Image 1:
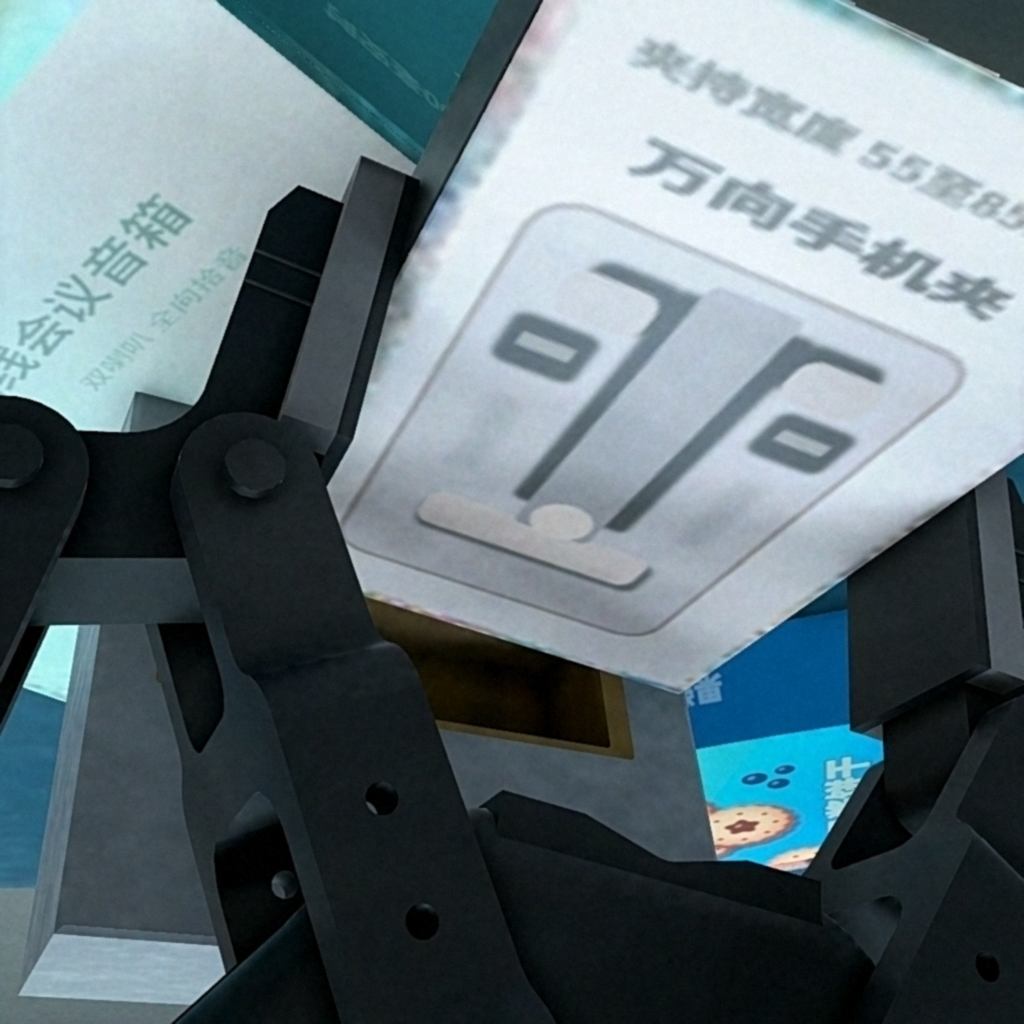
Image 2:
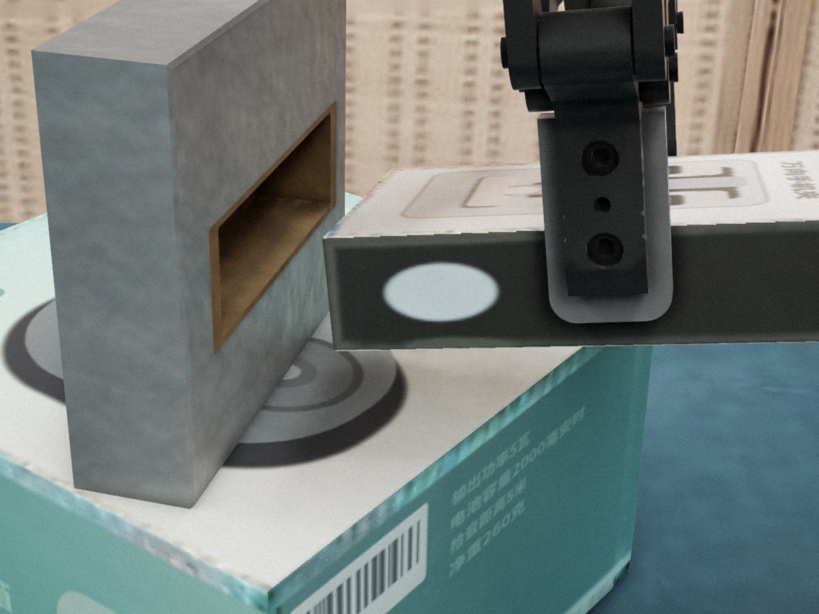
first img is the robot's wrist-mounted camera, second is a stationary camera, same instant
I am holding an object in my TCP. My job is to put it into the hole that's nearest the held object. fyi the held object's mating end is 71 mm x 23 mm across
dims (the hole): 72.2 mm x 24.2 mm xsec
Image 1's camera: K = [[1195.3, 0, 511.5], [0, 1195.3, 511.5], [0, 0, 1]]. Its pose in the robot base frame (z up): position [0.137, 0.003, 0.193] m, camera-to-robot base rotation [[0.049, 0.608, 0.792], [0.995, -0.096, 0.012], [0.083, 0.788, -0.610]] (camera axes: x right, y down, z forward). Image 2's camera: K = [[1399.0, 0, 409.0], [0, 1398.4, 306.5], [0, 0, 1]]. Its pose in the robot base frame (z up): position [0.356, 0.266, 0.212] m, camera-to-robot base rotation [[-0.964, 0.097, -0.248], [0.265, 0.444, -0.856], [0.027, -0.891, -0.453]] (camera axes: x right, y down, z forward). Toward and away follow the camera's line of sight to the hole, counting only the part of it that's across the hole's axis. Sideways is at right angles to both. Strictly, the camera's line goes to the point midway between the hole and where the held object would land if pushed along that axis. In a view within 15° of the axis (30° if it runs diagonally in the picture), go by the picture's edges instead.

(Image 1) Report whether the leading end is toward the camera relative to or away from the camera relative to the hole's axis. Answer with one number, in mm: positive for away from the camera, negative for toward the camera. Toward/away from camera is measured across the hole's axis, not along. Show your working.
Image 1: leading end at (484, 567), hole at (413, 650)
Image 2: leading end at (364, 250), hole at (281, 215)
Let g be the gap along the axis, d the offset away from image 1's camera, and s the offset to the right in image 1
s ≈ 0.4 mm
In image 1 it looks 16.8 mm out along the axis: 0.63 g + 0.78 d = 16.8
In image 2 it looks 18.7 mm out along the axis: 0.95 g - 0.05 d - 0.3 s = 18.7
Solving: g = 20.1 mm, d = 5.3 mm
=> 5.3

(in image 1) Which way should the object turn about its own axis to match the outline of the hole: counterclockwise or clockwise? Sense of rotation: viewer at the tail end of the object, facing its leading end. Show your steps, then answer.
Across its leading end, its midline runs from (264, 495) to (684, 632)
Matched to the hole, that would run from (257, 530) to (683, 600)
So it's rolled about 10° clockwise
=> Counterclockwise

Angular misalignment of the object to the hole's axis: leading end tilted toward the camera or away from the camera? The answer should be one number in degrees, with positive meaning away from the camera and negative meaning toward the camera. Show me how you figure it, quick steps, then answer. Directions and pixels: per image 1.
Leading end at (484, 567)
50 mm back along its center line: (628, 387)
If it were straight, that would be at (656, 354)
The difference has a component of 38.2 px toward the camera
At about 4.5 px/mm, that's 38.2 / 4.5 = 8.5 mm
Its tail end leans asin(8.5 / 50) = 10° that way, so its leading end points away from the camera
=> 10

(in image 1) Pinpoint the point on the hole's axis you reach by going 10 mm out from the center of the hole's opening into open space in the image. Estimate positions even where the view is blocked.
(438, 619)

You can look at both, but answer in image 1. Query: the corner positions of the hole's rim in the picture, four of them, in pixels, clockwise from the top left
(200, 544), (593, 627), (610, 748), (188, 678)

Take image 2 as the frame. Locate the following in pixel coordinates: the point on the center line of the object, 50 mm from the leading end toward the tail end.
(597, 241)

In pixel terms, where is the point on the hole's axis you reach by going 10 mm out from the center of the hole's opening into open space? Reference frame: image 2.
(324, 221)

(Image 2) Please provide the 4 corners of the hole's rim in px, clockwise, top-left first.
(330, 111), (330, 205), (222, 338), (218, 228)

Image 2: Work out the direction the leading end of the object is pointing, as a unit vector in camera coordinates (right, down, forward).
[-0.98, 0.03, 0.19]

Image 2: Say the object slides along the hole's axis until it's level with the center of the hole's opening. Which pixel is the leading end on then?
(276, 239)

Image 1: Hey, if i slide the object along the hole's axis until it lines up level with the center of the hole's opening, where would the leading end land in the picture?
(431, 632)
